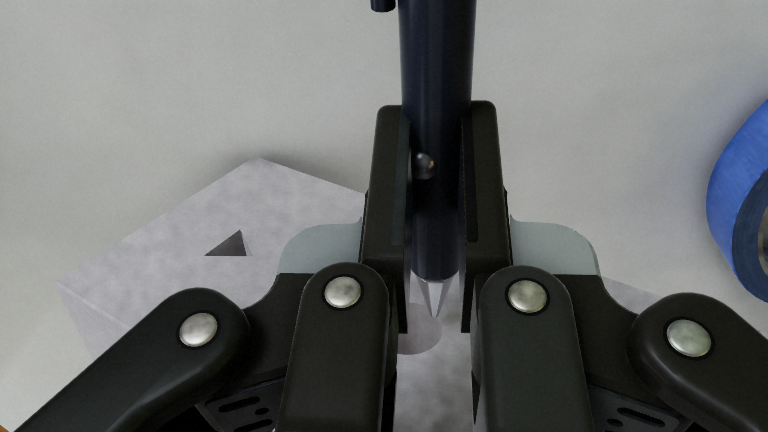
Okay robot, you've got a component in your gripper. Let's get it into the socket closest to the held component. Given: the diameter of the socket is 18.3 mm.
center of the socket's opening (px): (408, 327)
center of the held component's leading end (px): (434, 315)
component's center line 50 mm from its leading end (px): (435, 160)
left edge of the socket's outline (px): (372, 327)
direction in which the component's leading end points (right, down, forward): [0.06, 0.73, 0.69]
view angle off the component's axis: 37°
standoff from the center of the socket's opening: 4 mm
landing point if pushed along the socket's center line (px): (434, 326)
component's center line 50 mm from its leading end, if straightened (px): (435, 142)

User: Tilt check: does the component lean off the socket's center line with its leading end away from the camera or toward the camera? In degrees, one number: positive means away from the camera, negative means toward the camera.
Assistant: 7

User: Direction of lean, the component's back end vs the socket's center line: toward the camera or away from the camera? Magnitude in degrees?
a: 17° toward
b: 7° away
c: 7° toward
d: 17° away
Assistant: c

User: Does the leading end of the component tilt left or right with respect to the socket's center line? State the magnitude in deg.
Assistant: 0°

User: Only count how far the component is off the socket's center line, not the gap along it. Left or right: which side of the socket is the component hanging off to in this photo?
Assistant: right

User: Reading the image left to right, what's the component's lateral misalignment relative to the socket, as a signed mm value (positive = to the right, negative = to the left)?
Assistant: +7 mm
